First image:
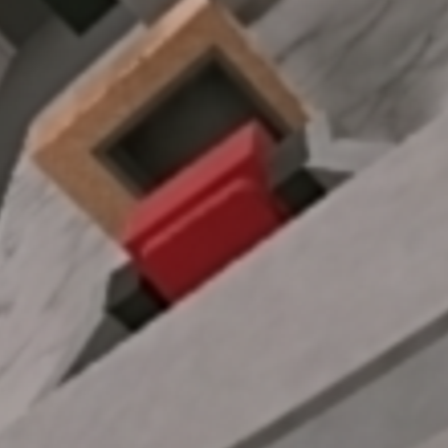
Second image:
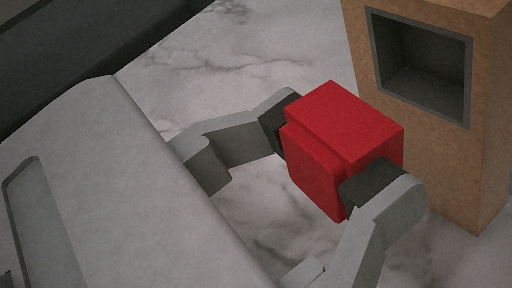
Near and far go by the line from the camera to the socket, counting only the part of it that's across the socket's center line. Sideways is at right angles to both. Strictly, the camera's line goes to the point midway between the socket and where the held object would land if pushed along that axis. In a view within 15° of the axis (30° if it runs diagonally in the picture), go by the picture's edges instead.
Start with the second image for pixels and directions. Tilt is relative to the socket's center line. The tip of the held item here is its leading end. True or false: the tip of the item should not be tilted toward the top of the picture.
False

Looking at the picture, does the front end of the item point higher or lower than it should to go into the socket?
lower

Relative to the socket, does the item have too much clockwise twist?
Yes.

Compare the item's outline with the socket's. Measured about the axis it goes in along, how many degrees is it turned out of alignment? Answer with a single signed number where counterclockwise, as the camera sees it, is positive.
-2 degrees

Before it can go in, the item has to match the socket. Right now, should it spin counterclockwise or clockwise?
counterclockwise

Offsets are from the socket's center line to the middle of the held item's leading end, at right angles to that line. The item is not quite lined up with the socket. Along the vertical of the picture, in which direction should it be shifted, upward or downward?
Upward

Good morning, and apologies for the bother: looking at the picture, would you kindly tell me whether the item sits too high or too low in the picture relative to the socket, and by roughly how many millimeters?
Too low, by 5 mm

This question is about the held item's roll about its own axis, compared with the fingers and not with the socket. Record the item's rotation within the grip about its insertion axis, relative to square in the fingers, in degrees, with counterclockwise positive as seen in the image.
-2°

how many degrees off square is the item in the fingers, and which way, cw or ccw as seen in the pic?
2° cw

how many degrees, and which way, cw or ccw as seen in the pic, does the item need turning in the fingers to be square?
2° ccw

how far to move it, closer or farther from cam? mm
closer, 4 mm

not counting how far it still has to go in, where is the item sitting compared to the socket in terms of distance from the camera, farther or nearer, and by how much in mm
farther, 4 mm

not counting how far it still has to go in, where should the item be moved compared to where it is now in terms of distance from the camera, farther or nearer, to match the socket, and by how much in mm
nearer, 4 mm
